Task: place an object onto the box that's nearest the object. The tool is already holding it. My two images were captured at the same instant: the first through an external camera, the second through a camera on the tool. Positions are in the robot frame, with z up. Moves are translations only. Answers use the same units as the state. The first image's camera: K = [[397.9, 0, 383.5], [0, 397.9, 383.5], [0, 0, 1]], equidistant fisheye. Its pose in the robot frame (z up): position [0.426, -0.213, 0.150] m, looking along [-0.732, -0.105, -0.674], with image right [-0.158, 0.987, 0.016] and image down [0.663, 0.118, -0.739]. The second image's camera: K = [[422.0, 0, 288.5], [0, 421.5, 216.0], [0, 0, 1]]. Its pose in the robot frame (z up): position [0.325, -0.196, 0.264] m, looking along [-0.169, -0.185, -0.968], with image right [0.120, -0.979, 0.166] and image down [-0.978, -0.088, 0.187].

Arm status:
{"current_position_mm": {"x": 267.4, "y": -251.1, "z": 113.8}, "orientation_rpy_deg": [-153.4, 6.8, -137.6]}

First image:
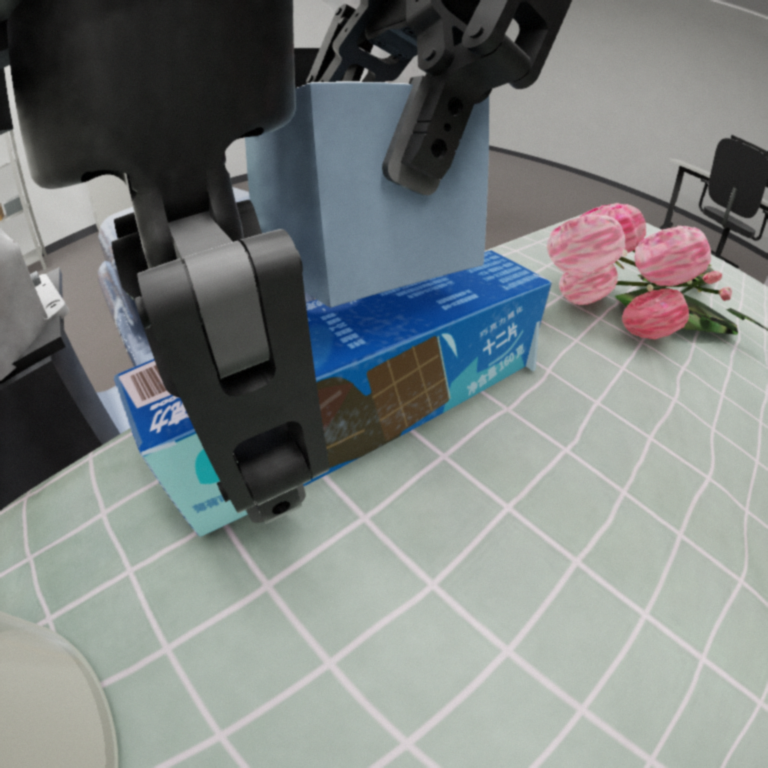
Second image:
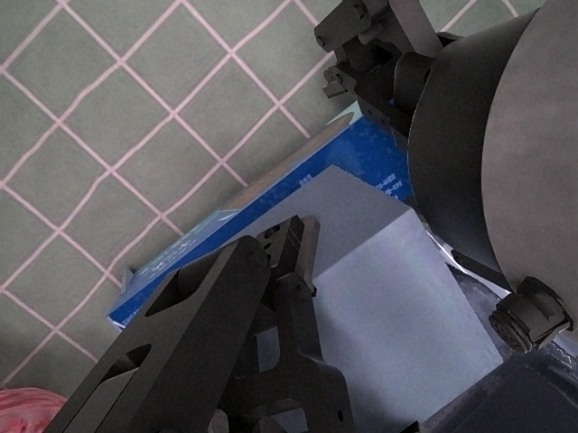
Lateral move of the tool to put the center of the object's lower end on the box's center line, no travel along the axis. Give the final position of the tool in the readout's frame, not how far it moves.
{"x": 285.6, "y": -247.2, "z": 113.8}

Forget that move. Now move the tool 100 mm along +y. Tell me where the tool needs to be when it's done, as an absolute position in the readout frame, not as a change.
{"x": 267.4, "y": -151.1, "z": 113.8}
